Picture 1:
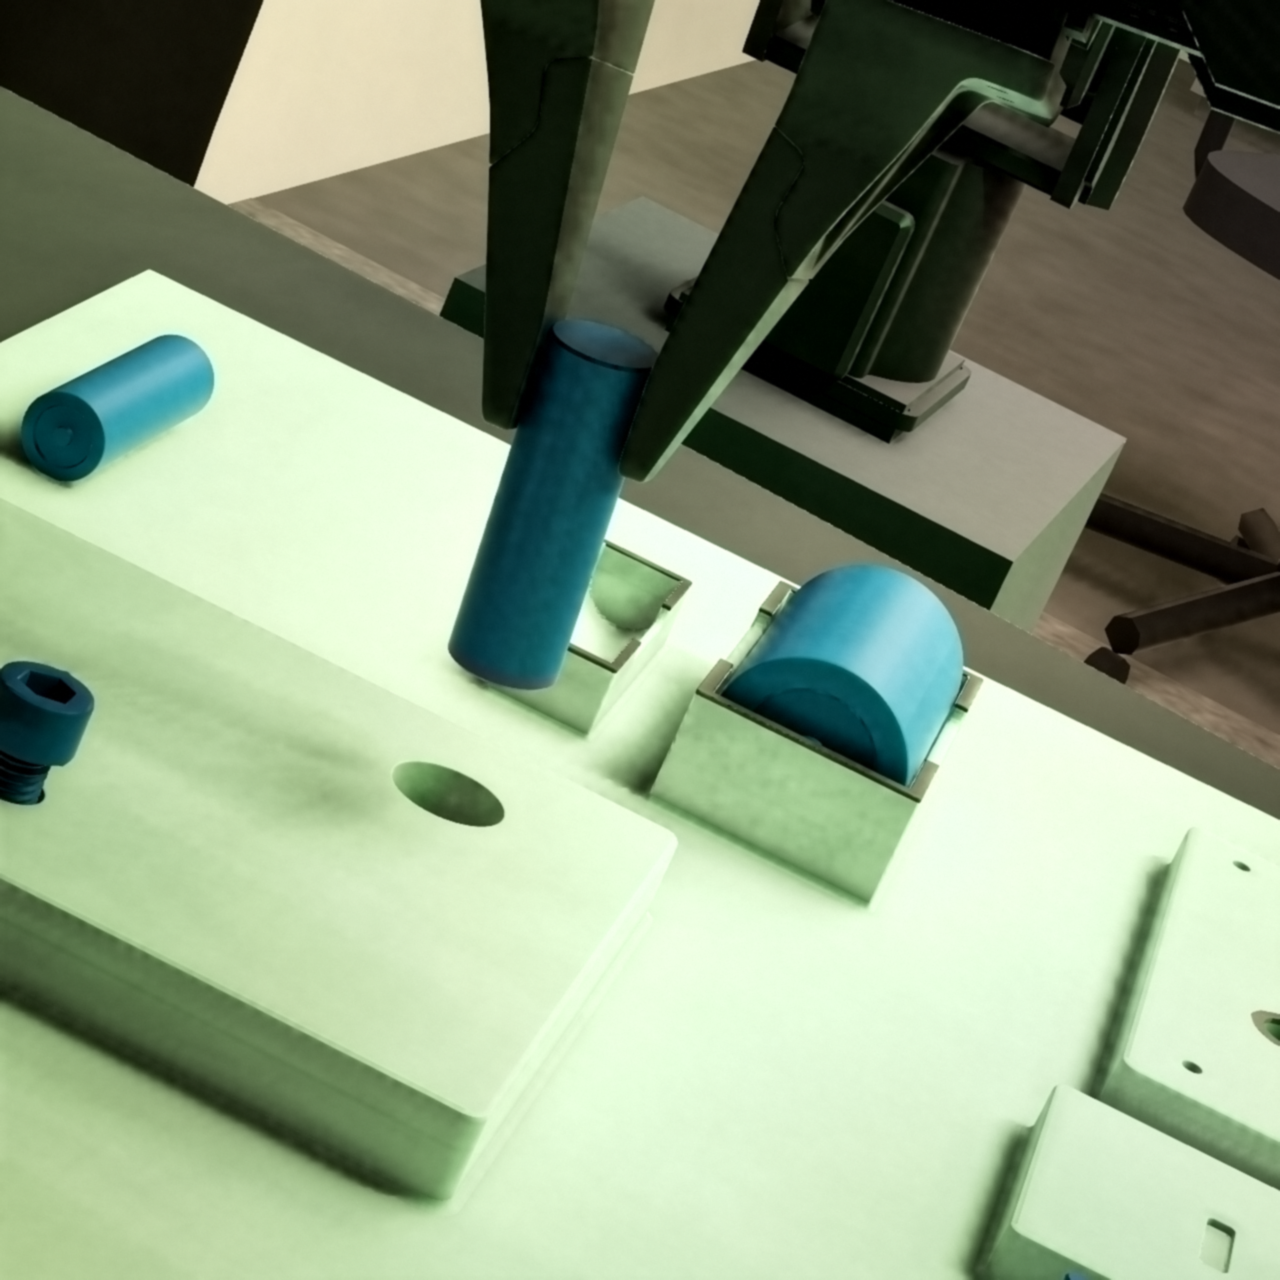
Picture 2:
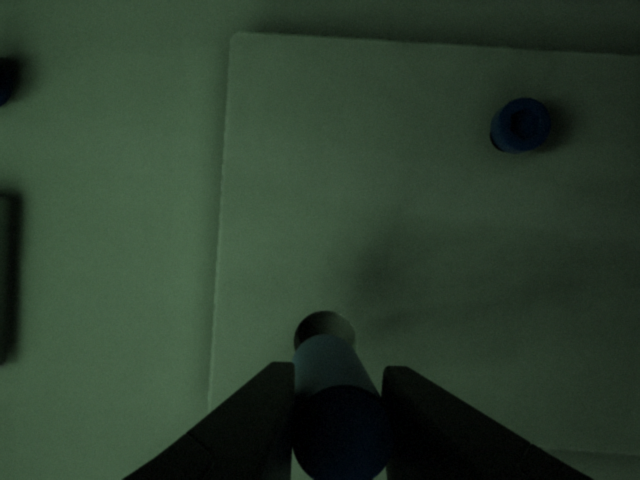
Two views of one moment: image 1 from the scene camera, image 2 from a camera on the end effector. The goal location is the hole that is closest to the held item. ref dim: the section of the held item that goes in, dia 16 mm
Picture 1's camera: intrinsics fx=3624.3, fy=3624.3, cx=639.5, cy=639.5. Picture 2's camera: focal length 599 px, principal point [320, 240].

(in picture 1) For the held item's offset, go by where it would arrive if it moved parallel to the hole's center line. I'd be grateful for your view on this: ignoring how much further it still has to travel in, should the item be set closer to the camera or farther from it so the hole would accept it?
closer
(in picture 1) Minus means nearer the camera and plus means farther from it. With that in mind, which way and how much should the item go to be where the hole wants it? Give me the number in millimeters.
-1.6 mm
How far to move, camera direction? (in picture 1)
1.6 mm toward the camera.
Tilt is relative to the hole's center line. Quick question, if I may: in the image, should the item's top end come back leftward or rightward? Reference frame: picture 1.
It should come back 5° rightward.
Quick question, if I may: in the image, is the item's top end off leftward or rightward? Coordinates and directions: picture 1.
It is off 5° leftward.
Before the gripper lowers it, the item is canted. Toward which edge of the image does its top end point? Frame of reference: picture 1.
Left
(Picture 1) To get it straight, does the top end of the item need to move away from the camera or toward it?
Away
